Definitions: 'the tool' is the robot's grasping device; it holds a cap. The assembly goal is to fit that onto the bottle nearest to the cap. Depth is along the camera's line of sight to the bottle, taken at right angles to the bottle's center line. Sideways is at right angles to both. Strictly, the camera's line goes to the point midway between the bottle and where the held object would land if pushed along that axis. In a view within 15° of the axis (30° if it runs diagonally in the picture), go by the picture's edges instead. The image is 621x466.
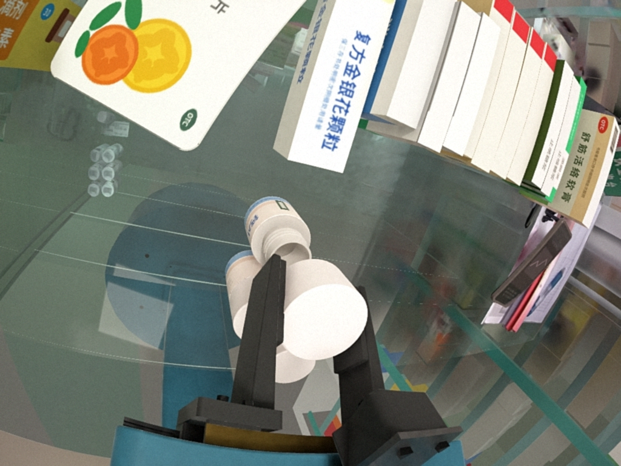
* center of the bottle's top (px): (290,260)
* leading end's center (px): (308,295)
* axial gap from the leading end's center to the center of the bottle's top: 35.3 mm
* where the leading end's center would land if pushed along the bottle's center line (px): (290,261)
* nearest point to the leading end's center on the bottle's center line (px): (309,294)

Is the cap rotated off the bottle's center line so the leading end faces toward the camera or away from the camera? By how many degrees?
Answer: 6° away
